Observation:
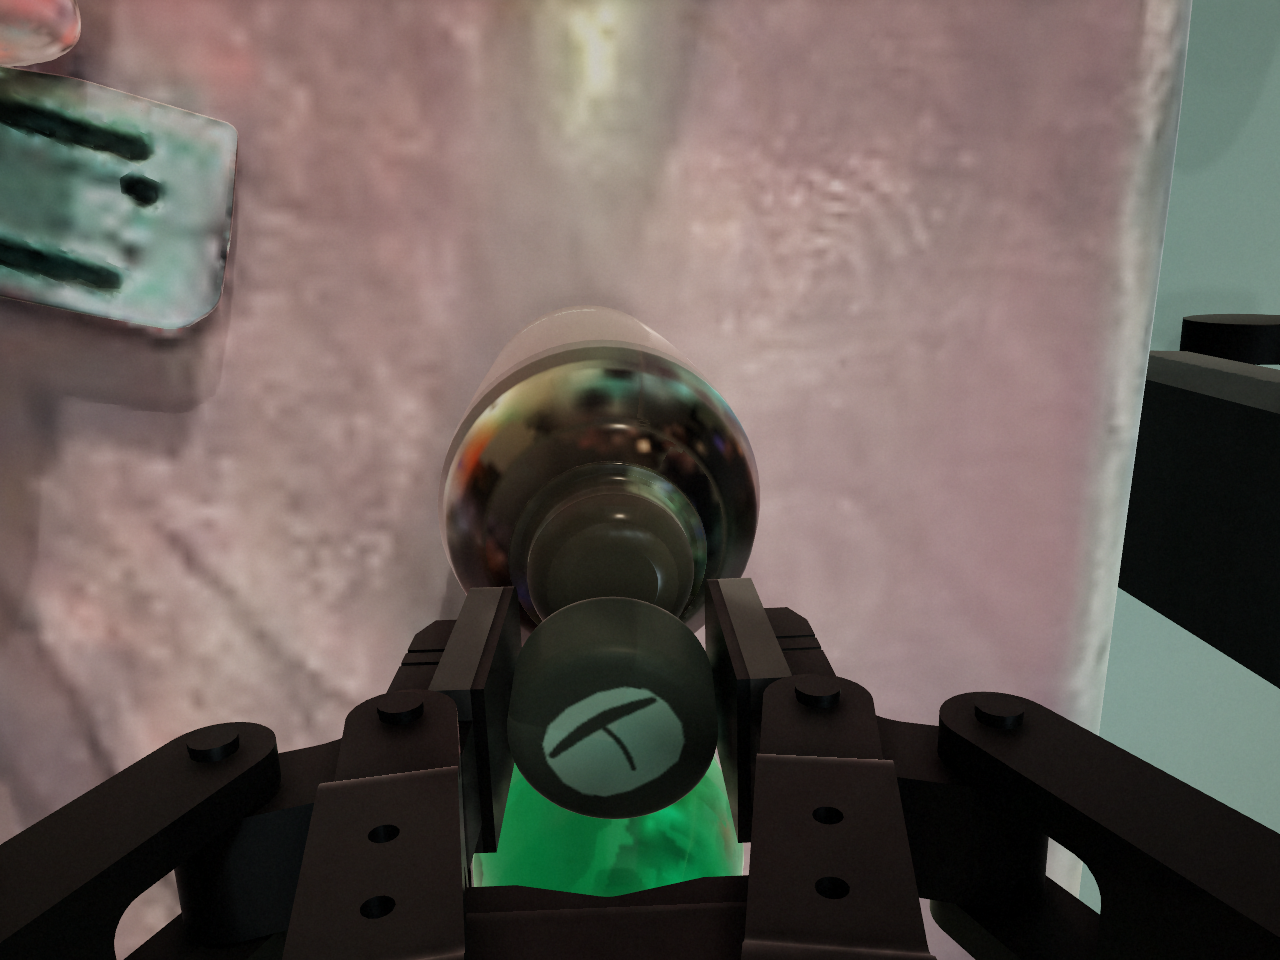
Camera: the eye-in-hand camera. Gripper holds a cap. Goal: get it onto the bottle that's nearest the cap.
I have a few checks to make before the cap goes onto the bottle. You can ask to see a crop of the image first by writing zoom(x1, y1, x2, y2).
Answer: zoom(380, 390, 830, 840)
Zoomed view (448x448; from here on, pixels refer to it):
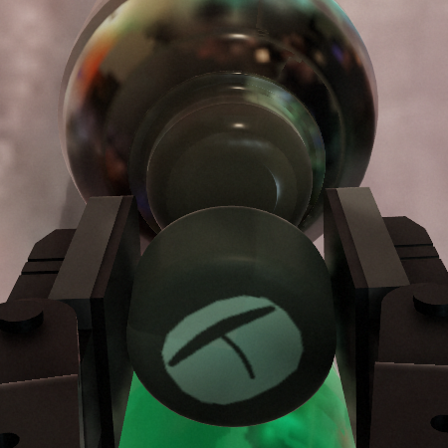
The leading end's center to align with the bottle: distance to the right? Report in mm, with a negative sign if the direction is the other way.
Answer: 2.4
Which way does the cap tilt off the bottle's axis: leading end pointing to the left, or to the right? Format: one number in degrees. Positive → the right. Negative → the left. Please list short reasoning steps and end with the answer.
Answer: Leading end at (232, 286)
10 mm back along its center line: (233, 326)
If it were straight, that would be at (238, 317)
The difference has a component of 6.4 px to the left
At about 7.13 px/mm, that's 6.4 / 7.13 = 0.9 mm
Its back end leans asin(0.9 / 10) = 5° that way, so its leading end points to the right
Answer: 5
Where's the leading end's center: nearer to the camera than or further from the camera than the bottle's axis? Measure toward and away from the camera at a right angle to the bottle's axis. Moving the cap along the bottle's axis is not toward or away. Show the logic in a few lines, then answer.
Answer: Leading end at (232, 286), bottle at (232, 196)
Gap along the axis ≈ 5.0 mm
Pushed straight on, it lands at (230, 271)
Its miss has a component of 73.4 px further from the camera
Scale that way ≈ 6.06 px/mm
Offset = 73.4 / 6.06 = 12.1 mm
Answer: Further
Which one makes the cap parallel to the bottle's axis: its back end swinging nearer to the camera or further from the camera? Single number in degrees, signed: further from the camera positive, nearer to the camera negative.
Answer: -8
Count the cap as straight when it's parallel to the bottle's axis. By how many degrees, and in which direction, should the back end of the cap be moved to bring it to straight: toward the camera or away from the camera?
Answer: 8°, toward the camera
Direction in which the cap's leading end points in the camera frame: [-0.03, -0.39, 0.92]
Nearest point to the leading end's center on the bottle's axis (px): (235, 208)
